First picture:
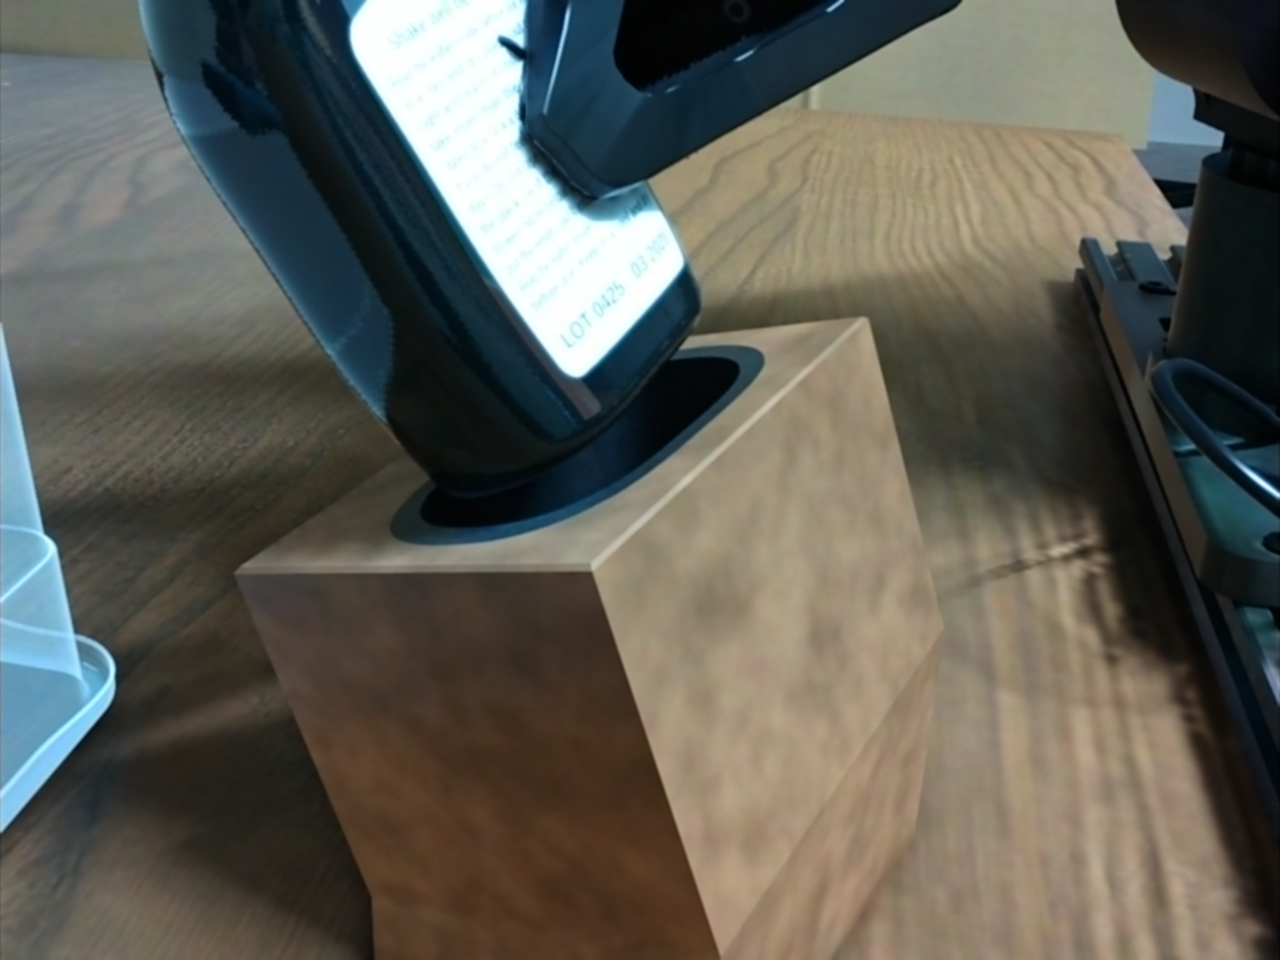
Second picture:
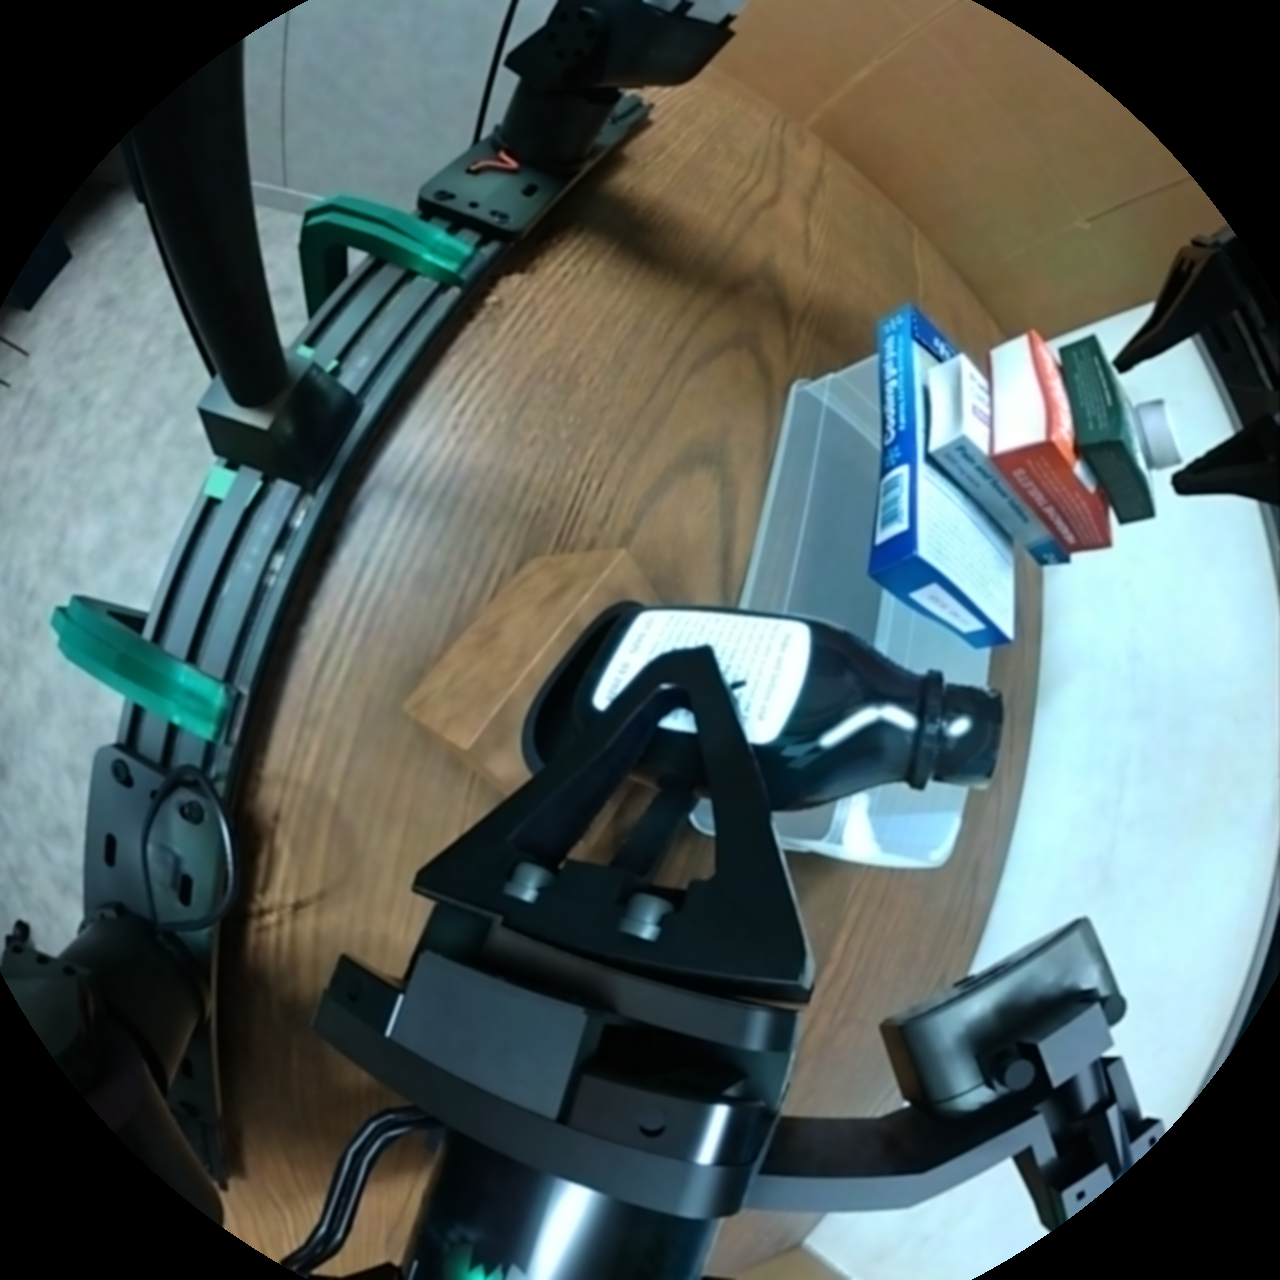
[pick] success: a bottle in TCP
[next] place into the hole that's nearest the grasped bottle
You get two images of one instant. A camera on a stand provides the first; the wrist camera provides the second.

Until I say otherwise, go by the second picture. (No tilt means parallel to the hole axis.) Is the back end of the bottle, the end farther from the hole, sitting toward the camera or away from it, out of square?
Away from it
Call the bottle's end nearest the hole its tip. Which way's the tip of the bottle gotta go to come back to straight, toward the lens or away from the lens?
Away
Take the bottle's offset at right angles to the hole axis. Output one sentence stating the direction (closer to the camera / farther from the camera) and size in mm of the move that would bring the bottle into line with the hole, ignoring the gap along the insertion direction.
Move it 2.1 mm farther from the camera.
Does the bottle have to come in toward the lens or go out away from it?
out
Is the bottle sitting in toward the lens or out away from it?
in
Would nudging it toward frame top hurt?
Yes
